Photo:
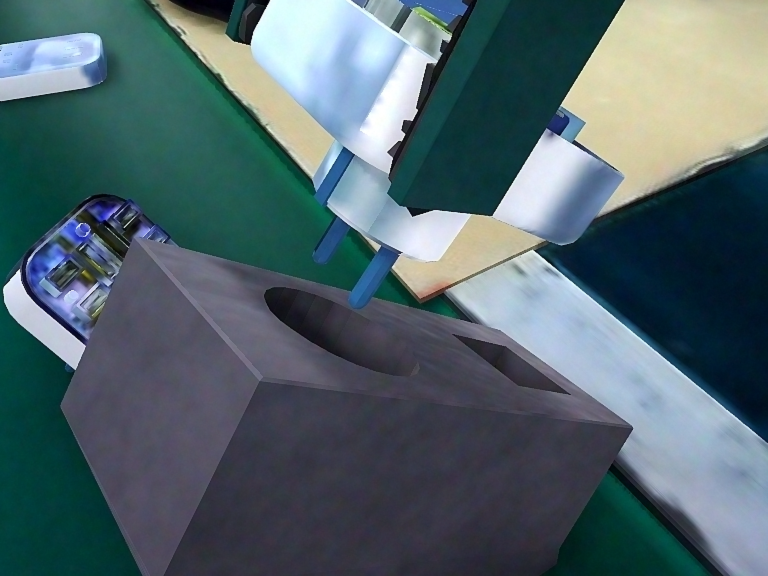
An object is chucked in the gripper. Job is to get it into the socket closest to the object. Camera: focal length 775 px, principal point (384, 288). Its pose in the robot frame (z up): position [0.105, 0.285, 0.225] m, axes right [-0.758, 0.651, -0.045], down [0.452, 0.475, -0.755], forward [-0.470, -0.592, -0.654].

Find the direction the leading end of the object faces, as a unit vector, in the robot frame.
[0.61, -0.15, -0.77]
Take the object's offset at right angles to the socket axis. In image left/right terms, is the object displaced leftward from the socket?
Yes
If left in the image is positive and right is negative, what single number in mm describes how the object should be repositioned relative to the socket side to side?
-6.7 mm
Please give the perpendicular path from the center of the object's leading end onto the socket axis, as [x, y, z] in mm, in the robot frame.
[4.2, 13.2, 3.5]
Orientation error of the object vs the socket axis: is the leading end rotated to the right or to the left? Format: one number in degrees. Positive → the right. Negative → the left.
-6
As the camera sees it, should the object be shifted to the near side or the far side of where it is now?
the near side
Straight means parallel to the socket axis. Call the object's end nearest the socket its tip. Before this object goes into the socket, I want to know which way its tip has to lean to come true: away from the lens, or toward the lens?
Toward the lens
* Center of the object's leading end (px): (334, 283)
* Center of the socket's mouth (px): (343, 329)
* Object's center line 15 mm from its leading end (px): (366, 234)
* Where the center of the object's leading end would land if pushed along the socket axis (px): (324, 304)
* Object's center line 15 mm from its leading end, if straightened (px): (362, 229)
